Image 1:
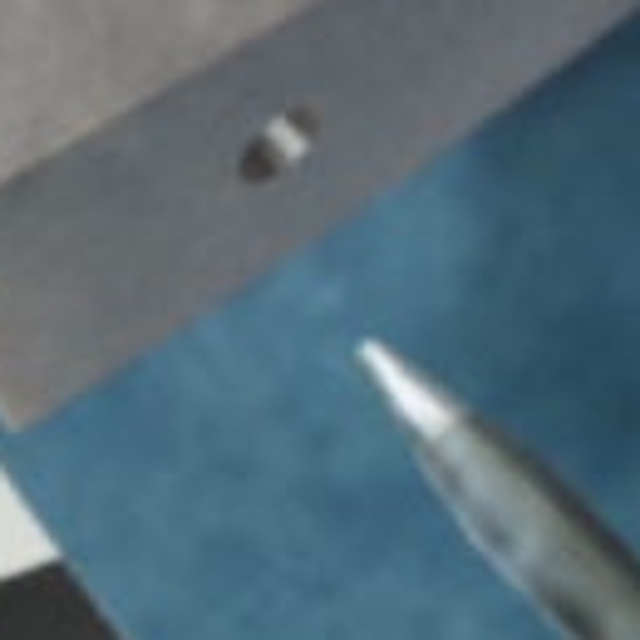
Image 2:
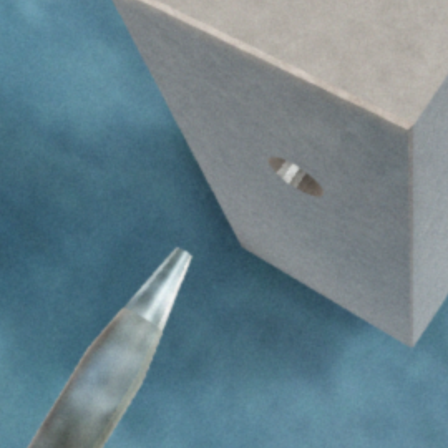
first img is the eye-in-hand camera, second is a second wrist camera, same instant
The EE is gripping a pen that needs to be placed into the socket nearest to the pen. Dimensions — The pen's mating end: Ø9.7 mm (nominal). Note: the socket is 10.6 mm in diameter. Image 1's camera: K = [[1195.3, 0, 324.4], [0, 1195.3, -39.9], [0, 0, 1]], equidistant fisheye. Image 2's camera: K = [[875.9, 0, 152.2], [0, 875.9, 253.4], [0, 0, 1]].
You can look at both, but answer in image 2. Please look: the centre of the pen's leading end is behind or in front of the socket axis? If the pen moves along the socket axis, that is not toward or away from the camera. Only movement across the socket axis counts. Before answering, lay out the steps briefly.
Image 2: leading end at (183,252), socket at (295,176)
Image 1: leading end at (365,349), socket at (278,146)
Let g be the gap along the axis, d the offset away from image 2's camera, and s the offset to the right in image 2
s ≈ -7.6 mm
In image 2 it looks 19.3 mm out along the axis: 0.96 g + 0.28 d + 0.01 s = 19.3
In image 1 it looks -7.5 mm across the axis (right is positive): 0.7 d + 0.71 s = -7.5
Solving: g = 21.1 mm, d = -3.0 mm
So: in front

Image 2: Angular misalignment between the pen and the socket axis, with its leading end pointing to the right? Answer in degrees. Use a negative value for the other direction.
-4
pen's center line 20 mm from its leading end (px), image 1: (502,494)
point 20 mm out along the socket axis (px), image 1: (408,283)
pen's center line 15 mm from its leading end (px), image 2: (134,334)
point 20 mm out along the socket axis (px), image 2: (225,277)
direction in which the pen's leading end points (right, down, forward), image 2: [0.51, -0.84, 0.19]
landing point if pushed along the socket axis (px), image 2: (259,145)
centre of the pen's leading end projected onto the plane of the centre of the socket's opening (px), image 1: (234,204)

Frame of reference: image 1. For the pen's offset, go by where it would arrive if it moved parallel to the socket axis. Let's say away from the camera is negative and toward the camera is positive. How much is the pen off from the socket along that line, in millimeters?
-3.4 mm
